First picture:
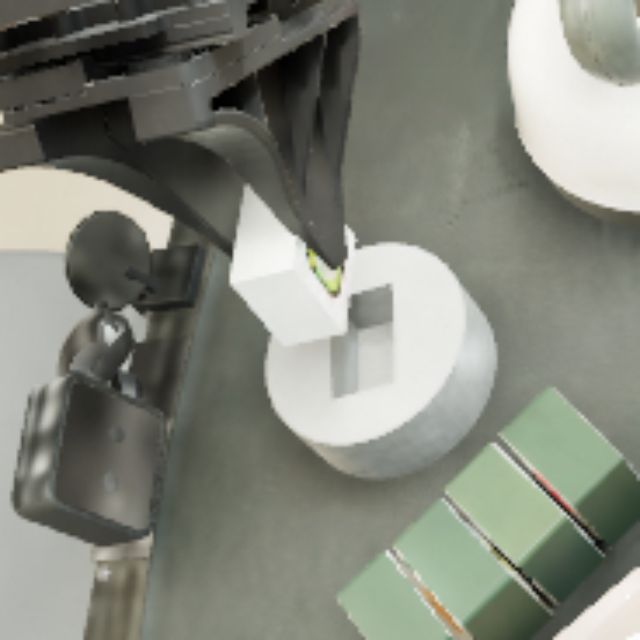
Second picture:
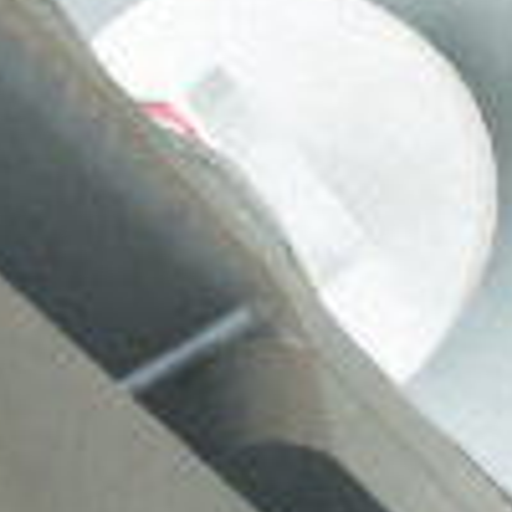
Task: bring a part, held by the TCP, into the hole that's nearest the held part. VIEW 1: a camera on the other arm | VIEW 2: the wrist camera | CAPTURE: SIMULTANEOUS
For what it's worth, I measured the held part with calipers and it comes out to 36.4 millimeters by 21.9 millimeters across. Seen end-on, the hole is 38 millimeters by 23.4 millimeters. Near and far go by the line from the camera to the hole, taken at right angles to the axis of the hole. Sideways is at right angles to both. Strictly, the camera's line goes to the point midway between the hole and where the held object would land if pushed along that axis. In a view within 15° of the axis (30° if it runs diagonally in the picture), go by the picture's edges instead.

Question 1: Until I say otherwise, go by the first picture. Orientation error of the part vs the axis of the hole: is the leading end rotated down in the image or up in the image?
down
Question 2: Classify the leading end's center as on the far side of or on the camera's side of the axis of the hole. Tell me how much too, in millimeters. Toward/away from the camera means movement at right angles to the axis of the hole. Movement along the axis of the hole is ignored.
far side, 0.4 mm
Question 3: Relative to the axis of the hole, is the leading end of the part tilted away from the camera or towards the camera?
towards
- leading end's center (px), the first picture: (320, 292)
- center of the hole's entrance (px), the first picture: (362, 340)
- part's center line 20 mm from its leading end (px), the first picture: (292, 255)
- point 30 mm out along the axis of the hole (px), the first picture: (321, 295)
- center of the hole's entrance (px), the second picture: (241, 198)
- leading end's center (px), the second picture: (176, 214)
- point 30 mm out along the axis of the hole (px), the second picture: (176, 210)
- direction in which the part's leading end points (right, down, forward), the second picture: [0.35, -0.01, 0.94]
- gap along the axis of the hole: 31.1 mm
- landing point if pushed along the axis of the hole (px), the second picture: (243, 201)
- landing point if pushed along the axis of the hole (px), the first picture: (362, 338)
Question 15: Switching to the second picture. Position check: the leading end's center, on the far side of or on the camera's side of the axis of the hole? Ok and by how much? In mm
camera's side, 0.2 mm
